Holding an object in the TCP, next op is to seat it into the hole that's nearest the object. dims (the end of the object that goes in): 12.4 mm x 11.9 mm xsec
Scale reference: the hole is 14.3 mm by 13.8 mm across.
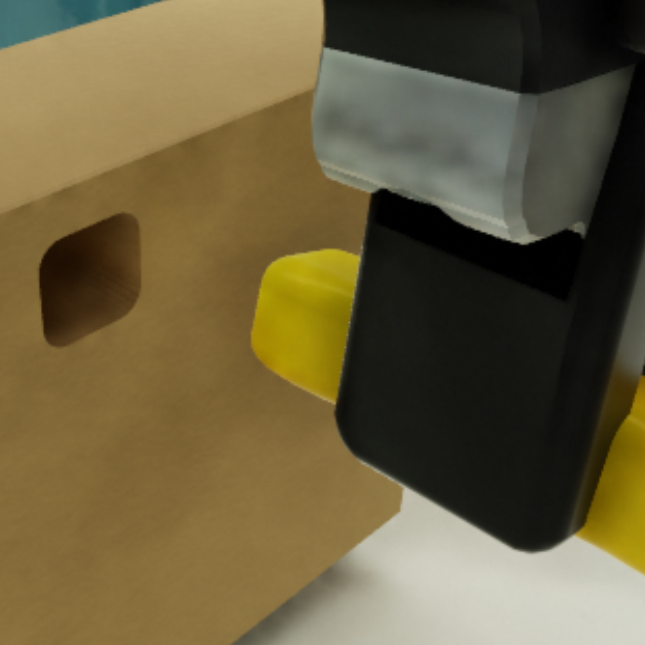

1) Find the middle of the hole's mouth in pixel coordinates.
[92, 280]

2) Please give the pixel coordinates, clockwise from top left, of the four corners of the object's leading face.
[257, 254], [328, 242], [307, 338], [238, 356]

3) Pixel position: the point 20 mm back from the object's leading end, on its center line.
[451, 378]

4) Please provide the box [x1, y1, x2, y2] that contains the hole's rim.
[38, 213, 140, 346]

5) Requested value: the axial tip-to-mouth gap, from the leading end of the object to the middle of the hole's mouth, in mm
20.0

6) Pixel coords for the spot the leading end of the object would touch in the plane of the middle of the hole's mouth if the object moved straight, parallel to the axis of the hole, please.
[152, 229]

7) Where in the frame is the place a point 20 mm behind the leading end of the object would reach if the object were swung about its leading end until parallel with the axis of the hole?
[451, 385]

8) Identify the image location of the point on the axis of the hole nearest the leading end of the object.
[220, 357]

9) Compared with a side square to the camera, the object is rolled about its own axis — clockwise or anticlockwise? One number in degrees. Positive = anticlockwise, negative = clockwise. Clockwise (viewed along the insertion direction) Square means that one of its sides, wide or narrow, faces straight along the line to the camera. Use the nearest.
24

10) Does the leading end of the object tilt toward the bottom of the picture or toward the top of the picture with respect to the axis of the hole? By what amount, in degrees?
1° down

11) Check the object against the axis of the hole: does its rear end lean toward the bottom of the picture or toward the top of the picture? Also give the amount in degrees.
1° up

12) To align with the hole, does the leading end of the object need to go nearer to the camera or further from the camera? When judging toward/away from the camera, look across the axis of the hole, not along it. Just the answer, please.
Nearer

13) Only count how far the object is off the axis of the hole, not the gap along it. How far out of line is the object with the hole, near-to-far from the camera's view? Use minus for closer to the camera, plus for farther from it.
+4.7 mm

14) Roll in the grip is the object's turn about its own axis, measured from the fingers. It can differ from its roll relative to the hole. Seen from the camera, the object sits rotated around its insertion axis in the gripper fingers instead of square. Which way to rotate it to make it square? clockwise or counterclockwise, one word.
counterclockwise

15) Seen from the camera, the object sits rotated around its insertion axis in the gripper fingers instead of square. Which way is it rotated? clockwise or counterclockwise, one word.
clockwise

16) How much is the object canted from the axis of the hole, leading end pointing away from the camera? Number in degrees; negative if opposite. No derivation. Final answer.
2

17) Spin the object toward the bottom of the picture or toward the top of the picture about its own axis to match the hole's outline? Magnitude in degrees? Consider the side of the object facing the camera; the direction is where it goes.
14° down

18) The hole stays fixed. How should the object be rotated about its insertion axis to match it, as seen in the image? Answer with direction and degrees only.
counterclockwise 14 degrees

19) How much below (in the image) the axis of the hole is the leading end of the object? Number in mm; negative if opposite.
-8.2

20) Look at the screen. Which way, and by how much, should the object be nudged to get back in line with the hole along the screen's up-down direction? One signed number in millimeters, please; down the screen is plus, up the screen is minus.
+8.2 mm

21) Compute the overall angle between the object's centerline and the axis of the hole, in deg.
3
